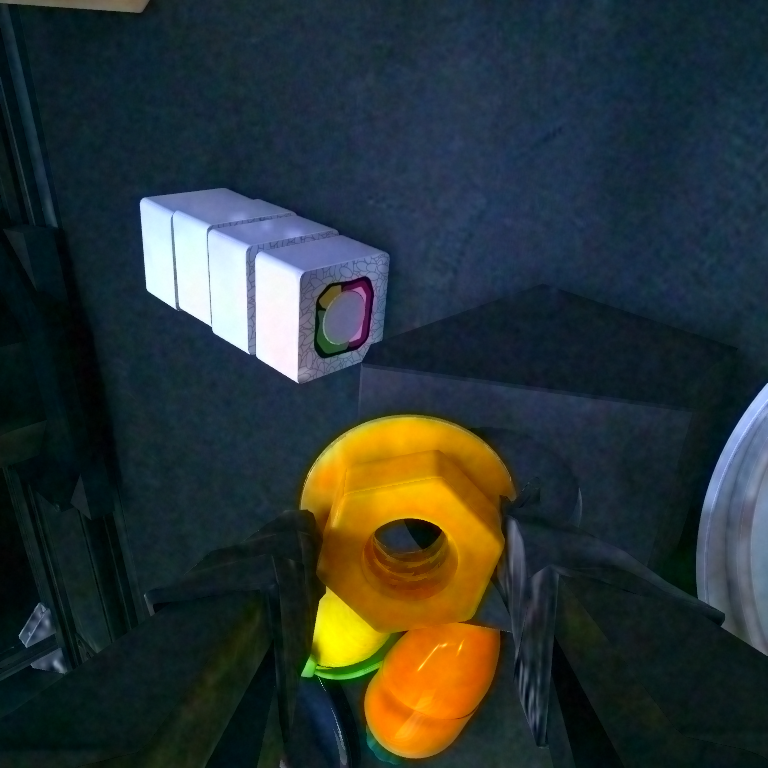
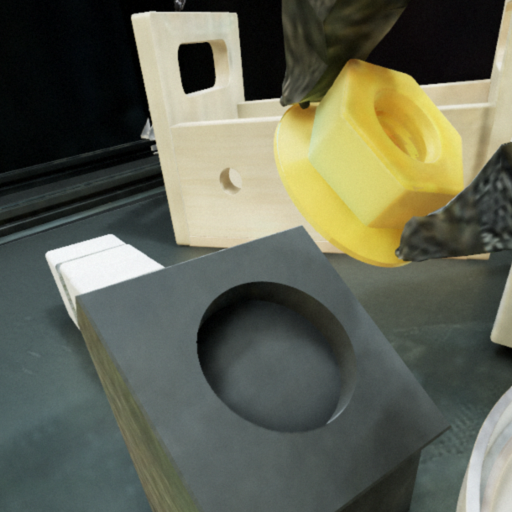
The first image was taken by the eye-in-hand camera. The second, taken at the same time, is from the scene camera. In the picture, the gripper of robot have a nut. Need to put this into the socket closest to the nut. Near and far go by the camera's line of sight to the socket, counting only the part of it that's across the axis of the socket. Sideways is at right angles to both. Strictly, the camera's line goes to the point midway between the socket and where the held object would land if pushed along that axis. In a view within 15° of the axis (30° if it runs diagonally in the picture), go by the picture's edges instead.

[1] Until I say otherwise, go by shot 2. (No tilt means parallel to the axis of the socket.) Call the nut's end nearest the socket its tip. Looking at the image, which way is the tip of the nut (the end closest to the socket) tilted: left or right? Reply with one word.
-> left
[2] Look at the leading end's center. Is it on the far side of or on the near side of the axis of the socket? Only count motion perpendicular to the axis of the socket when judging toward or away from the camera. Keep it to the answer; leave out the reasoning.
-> Far side
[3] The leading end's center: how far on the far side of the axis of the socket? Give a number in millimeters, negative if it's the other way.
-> 19.9
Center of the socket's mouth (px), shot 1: [489, 507]
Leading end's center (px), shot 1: [408, 515]
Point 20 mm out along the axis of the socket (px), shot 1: [485, 571]
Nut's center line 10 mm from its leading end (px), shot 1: [409, 550]
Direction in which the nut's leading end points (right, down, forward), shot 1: [0.02, -0.33, 0.94]
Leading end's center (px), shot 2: [357, 183]
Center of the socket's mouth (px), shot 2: [280, 351]
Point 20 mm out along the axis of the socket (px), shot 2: [320, 297]
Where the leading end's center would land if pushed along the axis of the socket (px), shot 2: [297, 280]
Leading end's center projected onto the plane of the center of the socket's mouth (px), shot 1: [427, 431]
